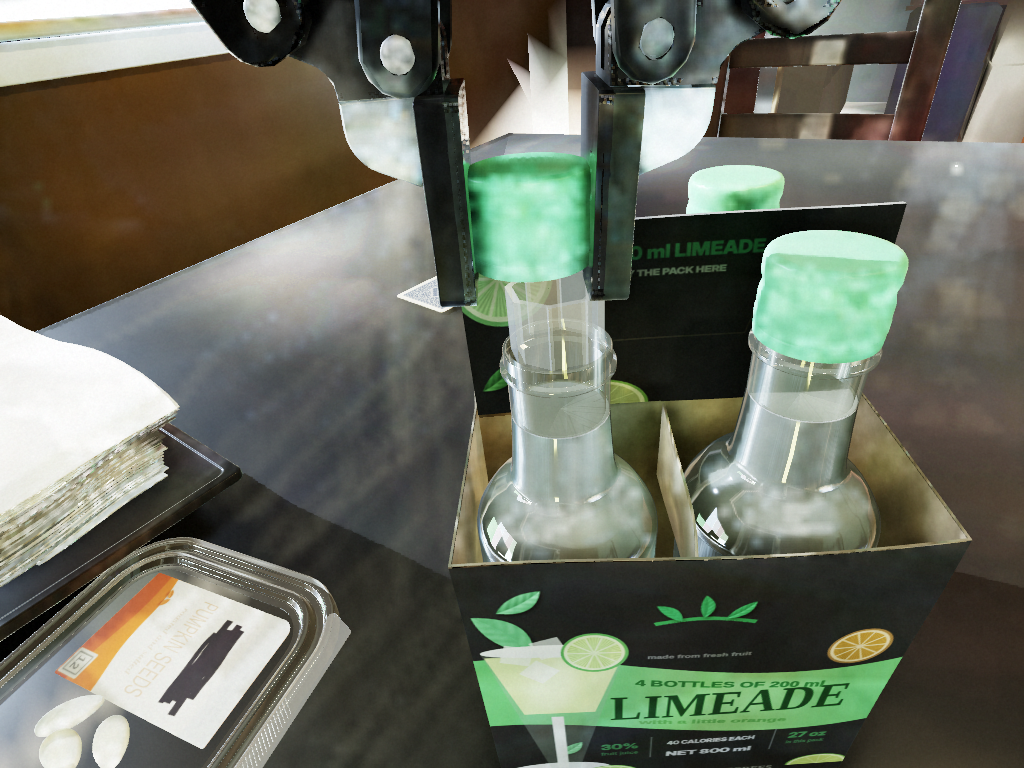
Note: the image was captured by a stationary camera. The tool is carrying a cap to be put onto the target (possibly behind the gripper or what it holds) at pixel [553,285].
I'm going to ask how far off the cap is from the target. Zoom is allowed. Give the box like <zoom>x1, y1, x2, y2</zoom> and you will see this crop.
<zoom>420, 110, 650, 340</zoom>
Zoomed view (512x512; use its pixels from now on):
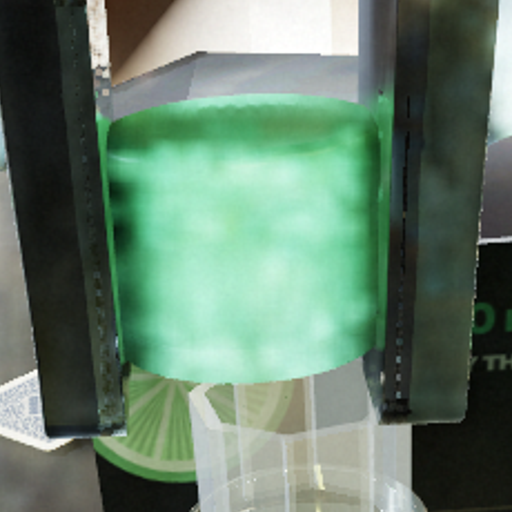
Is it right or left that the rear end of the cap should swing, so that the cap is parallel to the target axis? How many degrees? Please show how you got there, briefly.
Bottom at (248, 331)
10 mm back along its center line: (243, 223)
If it were straight, that would be at (240, 224)
The difference has a component of 3.2 px right
At about 11.34 px/mm, that's 3.2 / 11.34 = 0.3 mm
Its rear end leans asin(0.3 / 10) = 2° that way, so its bottom points left
=> left, 2°
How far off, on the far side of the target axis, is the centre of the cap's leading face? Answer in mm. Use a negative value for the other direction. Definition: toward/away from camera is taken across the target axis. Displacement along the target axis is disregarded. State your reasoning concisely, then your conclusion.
Bottom at (248, 331), target at (297, 391)
Gap along the axis ≈ 4.5 mm
Pushed straight on, it lands at (251, 377)
Its miss has a component of 17.7 px farther from the camera
Scale that way ≈ 4.44 px/mm
Offset = 17.7 / 4.44 = 4.0 mm
=> 4.0
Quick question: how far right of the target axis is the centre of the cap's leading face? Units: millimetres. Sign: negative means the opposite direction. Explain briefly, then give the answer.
Bottom at (248, 331), target at (297, 391)
Gap along the axis ≈ 4.5 mm
Pushed straight on, it lands at (251, 377)
Its miss has a component of 45.3 px left
Scale that way ≈ 10.75 px/mm
Offset = 45.3 / 10.75 = 4.2 mm
=> -4.2
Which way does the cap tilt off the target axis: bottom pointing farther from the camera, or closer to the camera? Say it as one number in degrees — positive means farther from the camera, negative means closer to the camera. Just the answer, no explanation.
-1
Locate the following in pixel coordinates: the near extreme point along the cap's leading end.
(249, 385)
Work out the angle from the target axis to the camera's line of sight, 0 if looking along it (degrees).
66°
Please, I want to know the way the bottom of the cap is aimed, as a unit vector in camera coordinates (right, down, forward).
[0.06, 0.84, 0.54]
